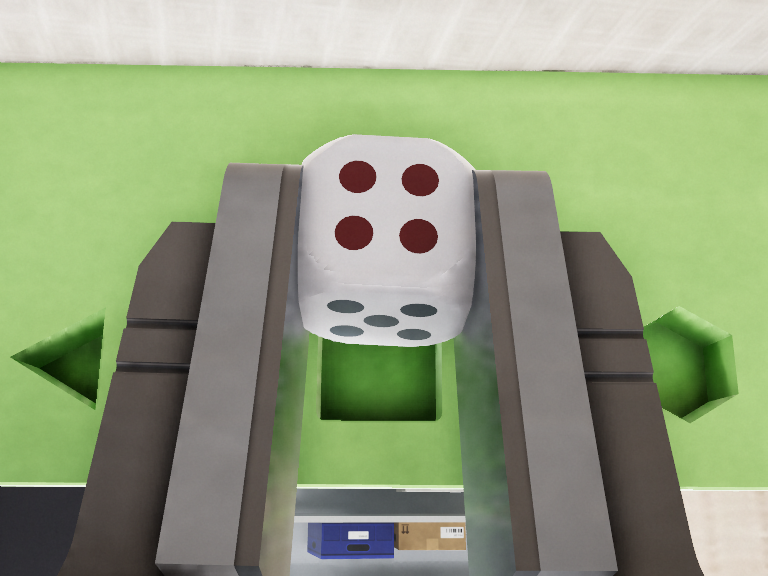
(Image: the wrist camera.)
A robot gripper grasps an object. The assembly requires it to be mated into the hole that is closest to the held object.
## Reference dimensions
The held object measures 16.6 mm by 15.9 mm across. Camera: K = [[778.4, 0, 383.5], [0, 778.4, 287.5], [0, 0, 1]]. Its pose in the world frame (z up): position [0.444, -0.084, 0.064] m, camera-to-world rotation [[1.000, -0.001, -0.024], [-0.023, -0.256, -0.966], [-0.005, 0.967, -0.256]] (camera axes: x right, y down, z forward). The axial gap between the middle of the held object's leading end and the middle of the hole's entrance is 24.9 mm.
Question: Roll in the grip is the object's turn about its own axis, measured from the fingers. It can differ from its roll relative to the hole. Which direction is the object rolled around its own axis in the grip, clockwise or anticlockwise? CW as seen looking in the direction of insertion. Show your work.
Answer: Across its leading end, its midline runs from (306, 275) to (458, 283)
Square in the fingers, that would run from (306, 277) to (458, 280)
So it's rolled about 2° clockwise
=> clockwise

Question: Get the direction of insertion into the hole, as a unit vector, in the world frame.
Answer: [-0.04, -1.00, 0.00]

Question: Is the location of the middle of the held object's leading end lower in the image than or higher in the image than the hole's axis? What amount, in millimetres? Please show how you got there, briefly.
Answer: Leading end at (382, 279), hole at (379, 360)
Gap along the axis ≈ 24.9 mm
Pushed straight in, it lands at (379, 326)
Its miss has a component of 34.1 px toward the top of the picture
Scale that way ≈ 7.07 px/mm
Offset = 34.1 / 7.07 = 4.8 mm
=> higher, 4.8 mm

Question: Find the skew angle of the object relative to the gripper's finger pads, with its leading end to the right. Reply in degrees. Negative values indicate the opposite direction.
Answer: 0

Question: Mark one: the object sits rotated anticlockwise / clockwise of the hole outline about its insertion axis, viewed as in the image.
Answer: clockwise

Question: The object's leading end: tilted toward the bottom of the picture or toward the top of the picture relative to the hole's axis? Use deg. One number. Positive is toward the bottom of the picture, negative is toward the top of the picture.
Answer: 8

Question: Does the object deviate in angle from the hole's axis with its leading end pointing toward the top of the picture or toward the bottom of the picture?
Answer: down

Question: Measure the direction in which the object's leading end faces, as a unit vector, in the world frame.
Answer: [-0.05, -0.99, 0.14]

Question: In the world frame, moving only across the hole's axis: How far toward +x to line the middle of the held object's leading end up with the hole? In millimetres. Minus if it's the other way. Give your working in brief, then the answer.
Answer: Move to the right ≈ 0.1 mm, along [1.00, -0.04, 0.00]
Move toward the bottom of the picture ≈ 4.8 mm, along [0.00, 0.00, 1.00]
x: 0.1 × 1.0 + 4.8 × 0.0 = 0.1 mm
=> 0.1

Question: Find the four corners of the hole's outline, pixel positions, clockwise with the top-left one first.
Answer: (319, 301), (441, 303), (442, 421), (315, 420)

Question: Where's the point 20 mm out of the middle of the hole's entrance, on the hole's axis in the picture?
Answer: (382, 331)

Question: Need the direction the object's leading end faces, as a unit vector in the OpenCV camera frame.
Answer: [-0.03, 0.38, 0.92]

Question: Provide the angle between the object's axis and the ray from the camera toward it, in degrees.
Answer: 23°

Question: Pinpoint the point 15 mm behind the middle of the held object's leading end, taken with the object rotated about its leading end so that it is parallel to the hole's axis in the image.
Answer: (385, 235)
